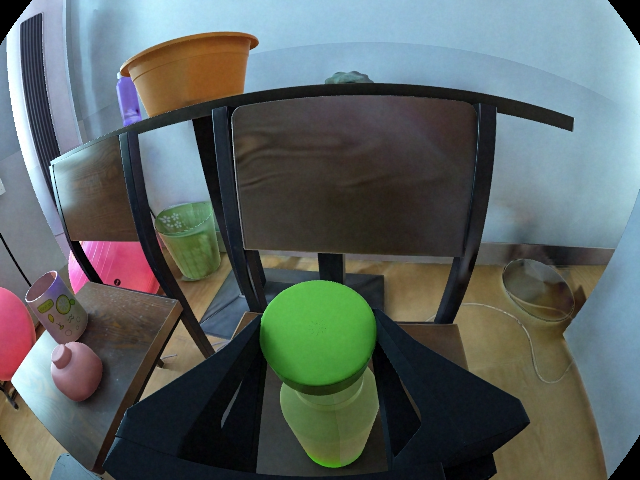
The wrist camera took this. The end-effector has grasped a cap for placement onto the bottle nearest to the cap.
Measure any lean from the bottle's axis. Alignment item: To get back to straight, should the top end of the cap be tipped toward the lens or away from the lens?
The top end should be tipped 11.8° away from the lens.

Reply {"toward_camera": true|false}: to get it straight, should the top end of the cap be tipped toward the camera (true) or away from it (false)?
{"toward_camera": false}

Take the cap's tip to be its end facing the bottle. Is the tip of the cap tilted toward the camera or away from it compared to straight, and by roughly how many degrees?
Away from the camera, 11.8°

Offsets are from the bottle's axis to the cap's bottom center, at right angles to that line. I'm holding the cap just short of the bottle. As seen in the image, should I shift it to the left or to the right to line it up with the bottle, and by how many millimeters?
To the right, 2.5 mm

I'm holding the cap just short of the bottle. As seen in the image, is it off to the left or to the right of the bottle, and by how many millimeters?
To the left, 2.5 mm

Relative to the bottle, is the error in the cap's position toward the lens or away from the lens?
Toward the lens

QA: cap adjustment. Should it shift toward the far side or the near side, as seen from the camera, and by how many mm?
Far side, 2.0 mm

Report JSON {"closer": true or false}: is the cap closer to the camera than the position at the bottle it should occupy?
{"closer": true}
